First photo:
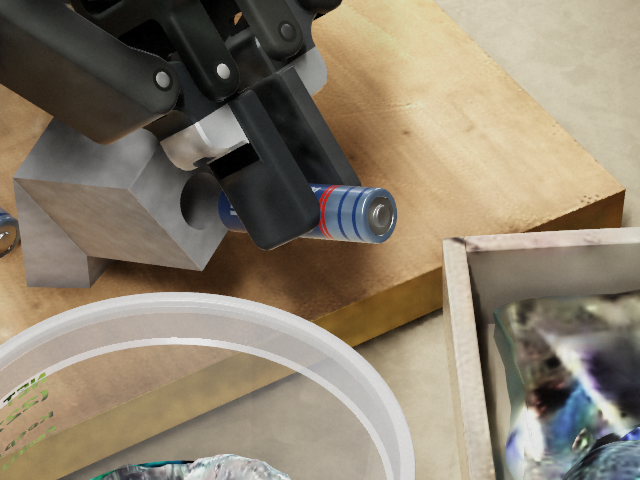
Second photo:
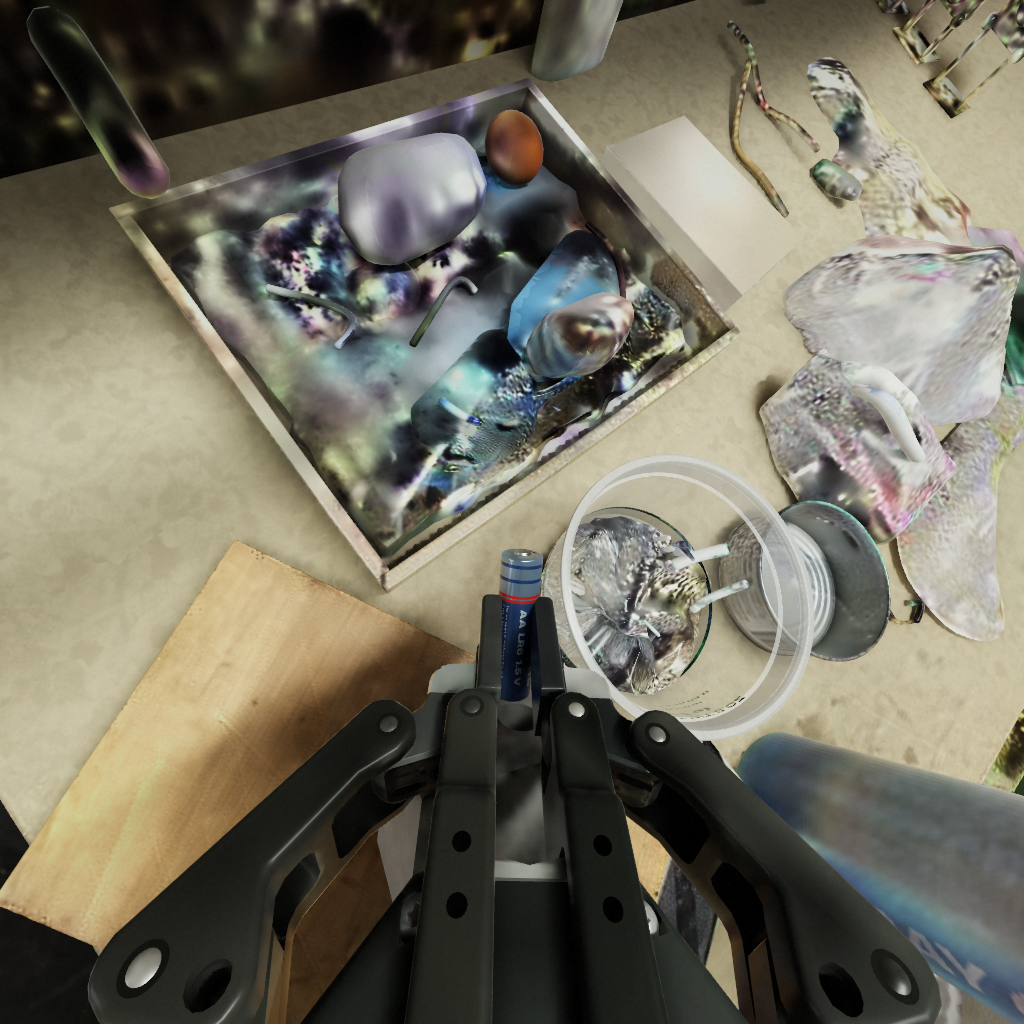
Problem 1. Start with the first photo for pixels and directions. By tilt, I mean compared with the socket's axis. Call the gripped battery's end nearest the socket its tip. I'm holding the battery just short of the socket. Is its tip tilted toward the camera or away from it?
Toward the camera.

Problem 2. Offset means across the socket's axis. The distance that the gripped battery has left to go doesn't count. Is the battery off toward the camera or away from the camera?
away from the camera
